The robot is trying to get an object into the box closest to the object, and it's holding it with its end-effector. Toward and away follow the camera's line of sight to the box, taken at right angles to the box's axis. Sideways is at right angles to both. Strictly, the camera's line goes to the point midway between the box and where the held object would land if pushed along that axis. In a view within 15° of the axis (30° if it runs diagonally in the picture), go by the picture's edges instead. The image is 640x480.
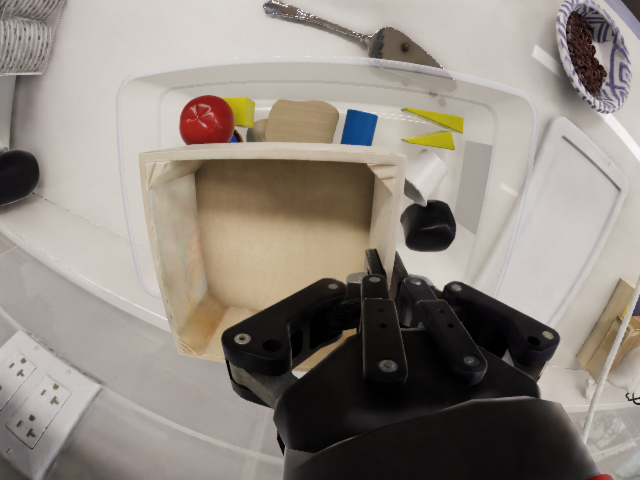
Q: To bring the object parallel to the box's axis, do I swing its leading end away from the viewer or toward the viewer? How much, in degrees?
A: 1° toward

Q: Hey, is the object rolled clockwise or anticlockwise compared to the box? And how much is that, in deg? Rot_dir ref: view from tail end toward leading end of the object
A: 1° anticlockwise

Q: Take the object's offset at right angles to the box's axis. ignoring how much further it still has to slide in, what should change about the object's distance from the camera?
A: make it closer

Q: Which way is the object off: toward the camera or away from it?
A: Away from the camera, 31 mm.
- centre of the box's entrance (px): (313, 202)
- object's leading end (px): (282, 236)
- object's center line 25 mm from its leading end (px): (276, 251)
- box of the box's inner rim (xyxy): [121, 81, 535, 320]
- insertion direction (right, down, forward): [0.07, -0.38, 0.92]
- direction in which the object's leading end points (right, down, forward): [0.04, -0.38, 0.92]
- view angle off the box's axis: 16°
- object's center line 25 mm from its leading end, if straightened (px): (275, 251)
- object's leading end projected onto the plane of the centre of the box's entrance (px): (284, 233)
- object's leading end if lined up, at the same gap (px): (312, 204)
